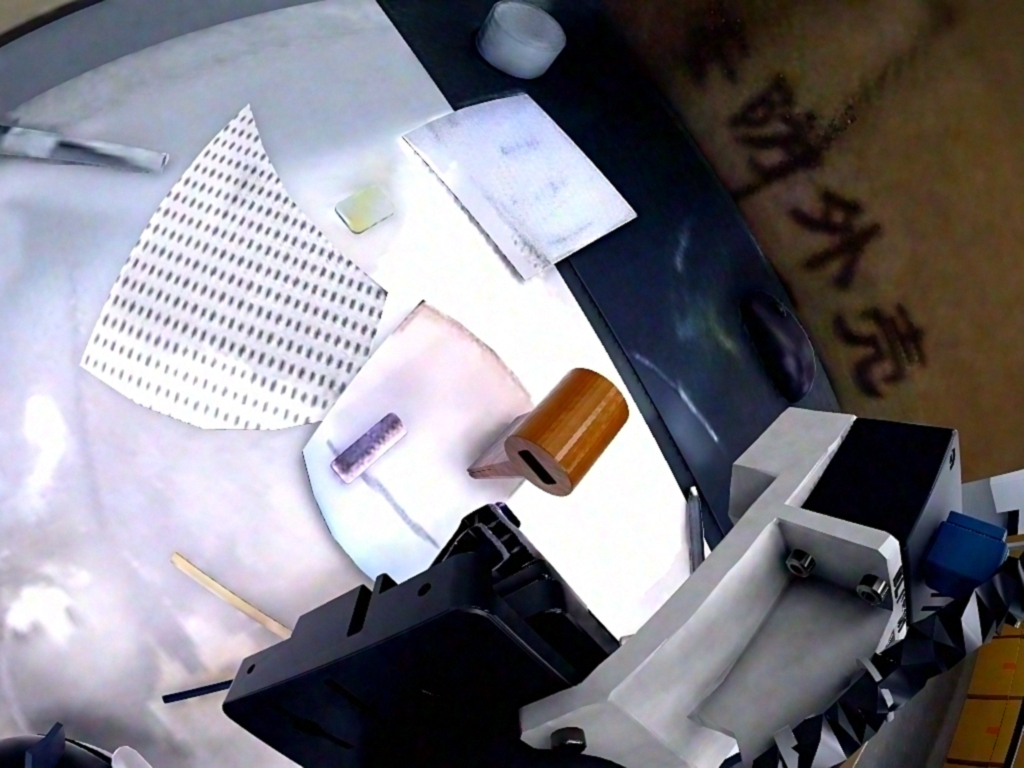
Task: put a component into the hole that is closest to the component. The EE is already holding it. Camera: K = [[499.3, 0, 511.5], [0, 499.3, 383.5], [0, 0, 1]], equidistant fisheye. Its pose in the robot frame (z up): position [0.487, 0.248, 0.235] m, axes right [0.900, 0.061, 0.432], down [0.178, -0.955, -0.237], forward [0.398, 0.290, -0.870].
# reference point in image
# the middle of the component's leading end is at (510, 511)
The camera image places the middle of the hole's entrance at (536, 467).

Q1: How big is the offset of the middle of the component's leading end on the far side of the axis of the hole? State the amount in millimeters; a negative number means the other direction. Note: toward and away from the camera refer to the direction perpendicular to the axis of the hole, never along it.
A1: 3
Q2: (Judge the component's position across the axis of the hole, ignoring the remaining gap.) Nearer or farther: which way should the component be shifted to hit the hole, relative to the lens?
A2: Nearer
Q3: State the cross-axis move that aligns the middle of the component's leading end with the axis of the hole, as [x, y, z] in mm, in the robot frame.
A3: [-3.1, 2.6, 1.7]
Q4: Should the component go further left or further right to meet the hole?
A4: left
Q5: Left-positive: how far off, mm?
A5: -3 mm
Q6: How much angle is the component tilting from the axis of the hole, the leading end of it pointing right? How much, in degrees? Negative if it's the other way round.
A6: 0
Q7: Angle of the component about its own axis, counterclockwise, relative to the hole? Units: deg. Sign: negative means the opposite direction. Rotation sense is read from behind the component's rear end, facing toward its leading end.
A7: -8
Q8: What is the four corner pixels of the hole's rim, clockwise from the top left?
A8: (516, 451), (527, 449), (557, 484), (545, 484)
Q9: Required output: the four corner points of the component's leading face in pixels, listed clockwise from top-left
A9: (497, 499), (503, 500), (523, 523), (517, 522)
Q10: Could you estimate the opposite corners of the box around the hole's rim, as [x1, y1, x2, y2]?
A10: [516, 449, 557, 484]
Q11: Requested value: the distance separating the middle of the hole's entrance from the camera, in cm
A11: 18.6 cm
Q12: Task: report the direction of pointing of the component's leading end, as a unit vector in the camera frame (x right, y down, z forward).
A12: [0.62, -0.62, 0.47]
